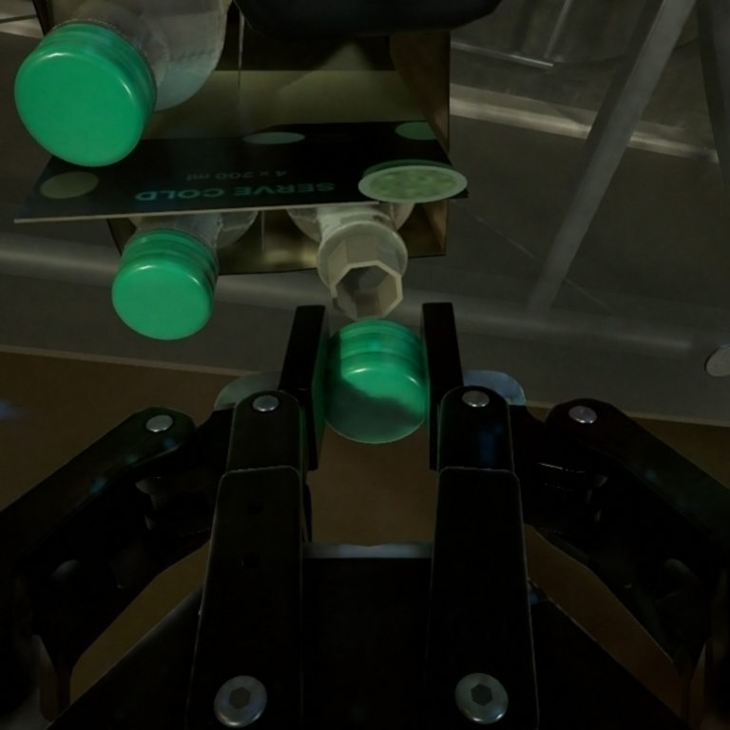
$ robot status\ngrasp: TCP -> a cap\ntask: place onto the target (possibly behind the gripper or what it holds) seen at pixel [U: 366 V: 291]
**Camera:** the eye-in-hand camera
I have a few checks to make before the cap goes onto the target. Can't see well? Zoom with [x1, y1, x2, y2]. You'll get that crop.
[240, 230, 500, 490]
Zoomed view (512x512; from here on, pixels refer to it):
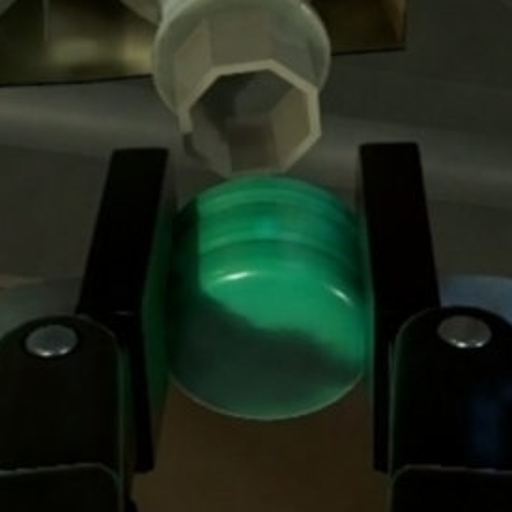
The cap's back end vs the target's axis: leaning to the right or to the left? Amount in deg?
Left, 6°
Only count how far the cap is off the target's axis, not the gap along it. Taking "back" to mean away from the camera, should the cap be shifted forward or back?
forward
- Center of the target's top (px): (250, 121)
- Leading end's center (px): (265, 256)
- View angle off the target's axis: 35°
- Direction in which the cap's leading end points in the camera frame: [0.01, -0.66, 0.75]
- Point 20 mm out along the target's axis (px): (264, 214)
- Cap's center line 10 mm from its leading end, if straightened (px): (273, 311)
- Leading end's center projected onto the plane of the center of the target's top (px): (247, 139)
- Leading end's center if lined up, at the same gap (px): (268, 237)
